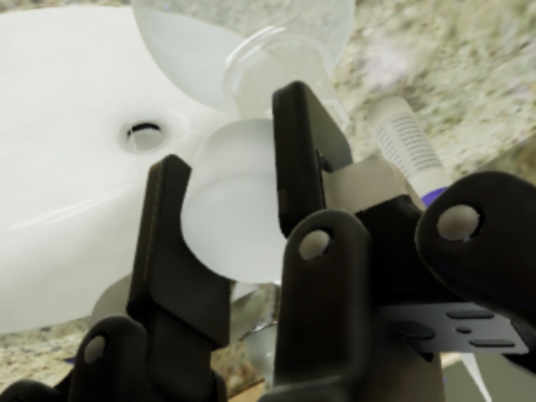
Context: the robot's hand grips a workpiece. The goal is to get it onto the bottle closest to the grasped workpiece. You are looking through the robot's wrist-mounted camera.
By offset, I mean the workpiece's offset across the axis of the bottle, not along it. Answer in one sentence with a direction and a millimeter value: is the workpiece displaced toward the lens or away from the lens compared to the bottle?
It is displaced 3 mm toward the lens.

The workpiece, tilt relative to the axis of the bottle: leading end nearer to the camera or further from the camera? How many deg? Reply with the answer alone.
24.8° further

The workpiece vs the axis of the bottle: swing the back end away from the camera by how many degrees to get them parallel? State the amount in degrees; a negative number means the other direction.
24.8

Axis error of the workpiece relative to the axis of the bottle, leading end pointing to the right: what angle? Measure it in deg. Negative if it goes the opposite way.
13.1

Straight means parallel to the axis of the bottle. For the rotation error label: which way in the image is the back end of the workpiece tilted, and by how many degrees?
Left, 13.1°
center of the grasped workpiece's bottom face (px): (260, 176)
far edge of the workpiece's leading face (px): (274, 227)
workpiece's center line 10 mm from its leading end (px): (257, 205)
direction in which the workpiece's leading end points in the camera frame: [0.05, -0.59, 0.81]
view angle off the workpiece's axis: 35.4°
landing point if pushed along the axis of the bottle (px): (249, 145)
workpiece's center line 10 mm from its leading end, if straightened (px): (273, 215)
